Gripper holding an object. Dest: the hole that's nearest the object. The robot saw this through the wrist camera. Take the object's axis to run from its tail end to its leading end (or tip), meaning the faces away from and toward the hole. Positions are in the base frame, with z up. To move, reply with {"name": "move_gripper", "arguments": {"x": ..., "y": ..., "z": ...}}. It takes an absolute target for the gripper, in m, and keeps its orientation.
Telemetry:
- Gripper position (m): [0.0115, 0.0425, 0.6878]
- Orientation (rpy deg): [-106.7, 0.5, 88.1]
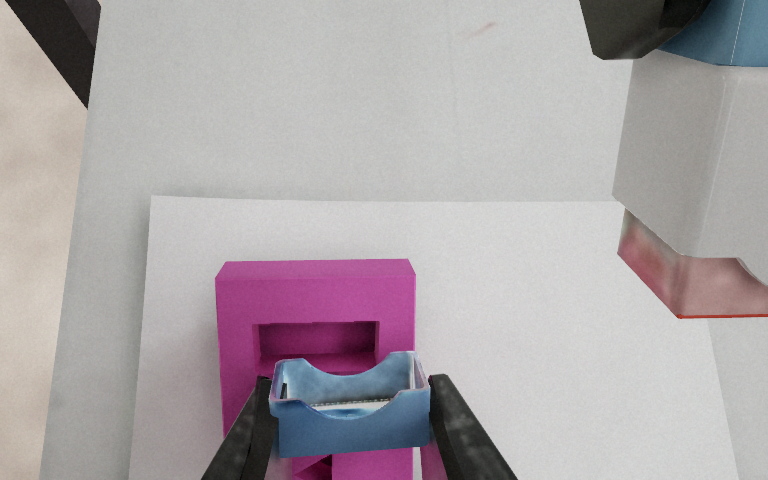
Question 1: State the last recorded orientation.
[-106.7, 0.5, 88.1]

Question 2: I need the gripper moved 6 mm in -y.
{"name": "move_gripper", "arguments": {"x": 0.0115, "y": 0.0365, "z": 0.6878}}
